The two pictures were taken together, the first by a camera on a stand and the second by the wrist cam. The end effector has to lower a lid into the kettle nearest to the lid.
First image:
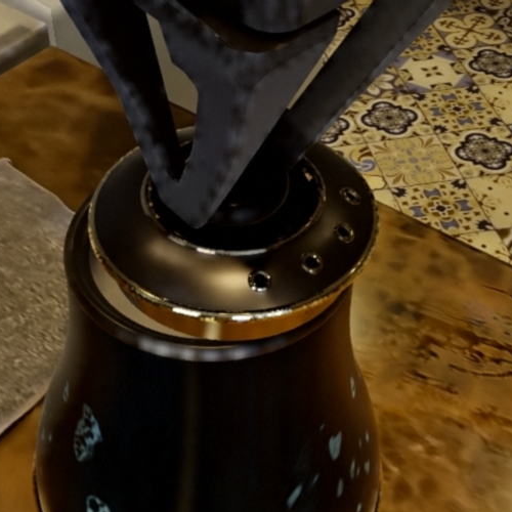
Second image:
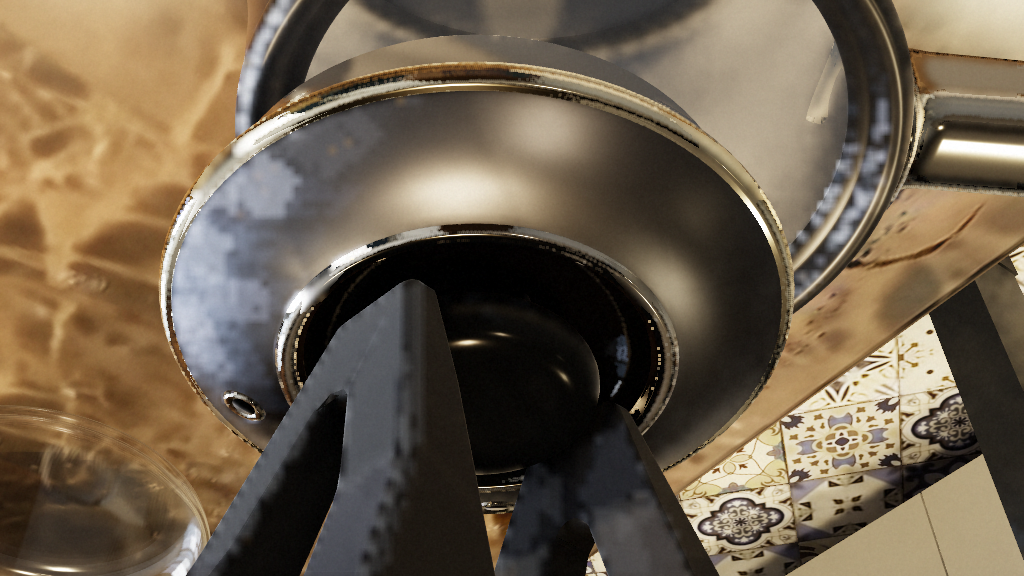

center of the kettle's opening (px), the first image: (208, 236)
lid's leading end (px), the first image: (228, 248)
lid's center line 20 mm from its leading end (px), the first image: (231, 195)
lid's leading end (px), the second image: (479, 253)
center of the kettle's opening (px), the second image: (574, 176)
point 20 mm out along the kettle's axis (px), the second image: (583, 278)
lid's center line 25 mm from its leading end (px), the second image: (477, 394)
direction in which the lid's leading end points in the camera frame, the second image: [-0.01, -0.70, 0.71]
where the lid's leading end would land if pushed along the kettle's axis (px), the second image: (479, 215)
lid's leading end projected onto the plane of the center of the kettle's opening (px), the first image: (227, 267)

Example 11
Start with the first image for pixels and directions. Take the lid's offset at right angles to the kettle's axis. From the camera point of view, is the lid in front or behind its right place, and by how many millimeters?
In front, 13 mm

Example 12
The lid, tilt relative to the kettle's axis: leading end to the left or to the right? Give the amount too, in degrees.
0 degrees

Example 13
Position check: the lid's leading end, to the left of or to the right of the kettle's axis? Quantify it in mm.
right, 6 mm
